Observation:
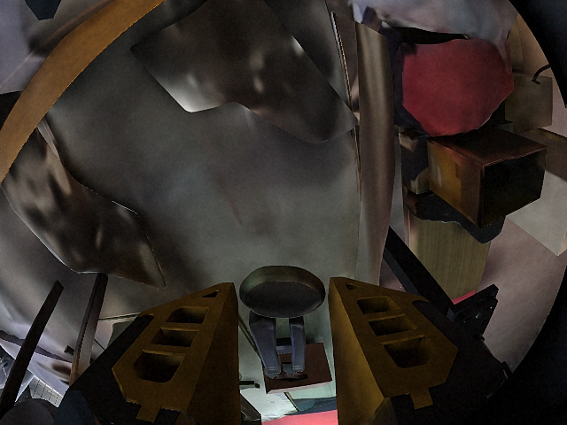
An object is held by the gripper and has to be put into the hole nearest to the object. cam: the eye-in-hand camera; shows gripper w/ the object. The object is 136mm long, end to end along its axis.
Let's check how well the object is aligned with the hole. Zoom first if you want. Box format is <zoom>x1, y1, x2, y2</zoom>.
<zoom>220, 255, 390, 425</zoom>
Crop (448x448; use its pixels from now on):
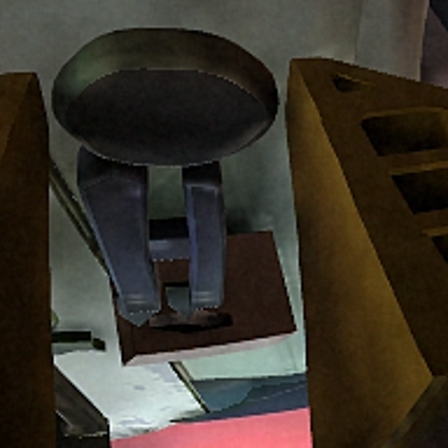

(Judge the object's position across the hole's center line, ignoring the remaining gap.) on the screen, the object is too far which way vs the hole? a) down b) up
a

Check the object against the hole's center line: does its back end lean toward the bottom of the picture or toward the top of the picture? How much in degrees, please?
1° up

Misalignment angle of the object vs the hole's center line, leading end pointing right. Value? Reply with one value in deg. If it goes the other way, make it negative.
15

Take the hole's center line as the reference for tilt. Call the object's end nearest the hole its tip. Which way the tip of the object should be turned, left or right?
It should be turned to the left.

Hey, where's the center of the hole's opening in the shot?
[191, 322]

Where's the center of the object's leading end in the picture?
[163, 321]

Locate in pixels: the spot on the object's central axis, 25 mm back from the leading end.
[159, 297]

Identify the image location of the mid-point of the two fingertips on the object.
[164, 87]

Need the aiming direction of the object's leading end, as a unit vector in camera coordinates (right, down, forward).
[0.04, 0.76, 0.64]

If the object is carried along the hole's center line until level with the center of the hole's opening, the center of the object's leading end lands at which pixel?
[146, 336]

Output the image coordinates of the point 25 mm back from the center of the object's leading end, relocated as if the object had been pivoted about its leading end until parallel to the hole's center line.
[185, 300]
